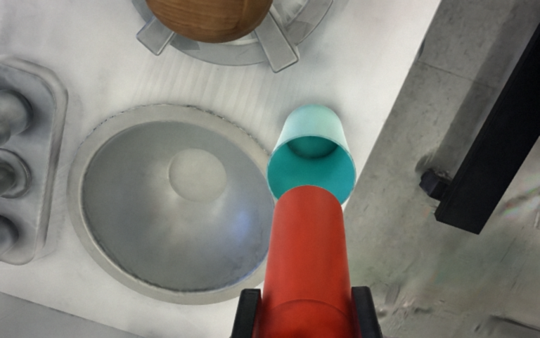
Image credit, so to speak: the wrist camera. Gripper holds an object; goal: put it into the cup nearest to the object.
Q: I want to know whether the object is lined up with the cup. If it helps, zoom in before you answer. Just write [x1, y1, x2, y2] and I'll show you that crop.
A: [70, 8, 400, 338]
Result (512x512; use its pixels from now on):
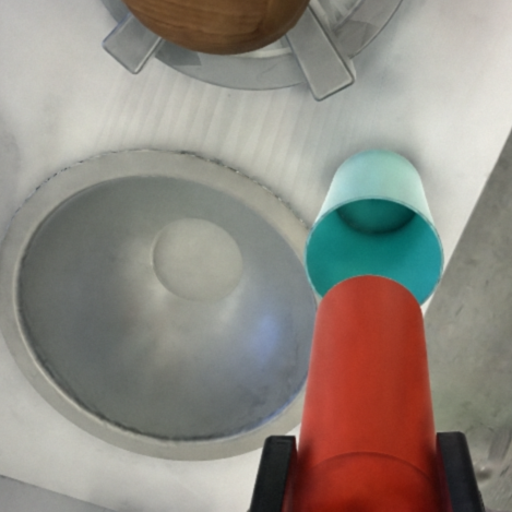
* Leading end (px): (369, 319)
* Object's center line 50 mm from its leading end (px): (367, 418)
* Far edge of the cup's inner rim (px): (370, 319)
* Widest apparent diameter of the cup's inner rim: 135 px
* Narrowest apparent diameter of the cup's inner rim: 120 px
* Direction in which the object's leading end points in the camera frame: [0.07, -0.45, 0.89]
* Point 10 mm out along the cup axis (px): (372, 274)
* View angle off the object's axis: 32°
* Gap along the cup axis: 28.1 mm
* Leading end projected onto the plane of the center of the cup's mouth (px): (371, 279)
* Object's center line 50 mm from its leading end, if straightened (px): (364, 414)
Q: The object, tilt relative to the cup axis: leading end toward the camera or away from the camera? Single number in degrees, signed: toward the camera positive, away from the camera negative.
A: +2
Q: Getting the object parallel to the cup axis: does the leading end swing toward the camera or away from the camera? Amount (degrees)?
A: Away, 2°
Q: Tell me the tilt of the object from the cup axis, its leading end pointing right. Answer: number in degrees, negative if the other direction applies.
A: -1
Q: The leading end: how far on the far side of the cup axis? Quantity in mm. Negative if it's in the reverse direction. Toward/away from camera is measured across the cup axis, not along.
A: +7.2
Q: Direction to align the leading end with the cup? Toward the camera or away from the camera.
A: Toward
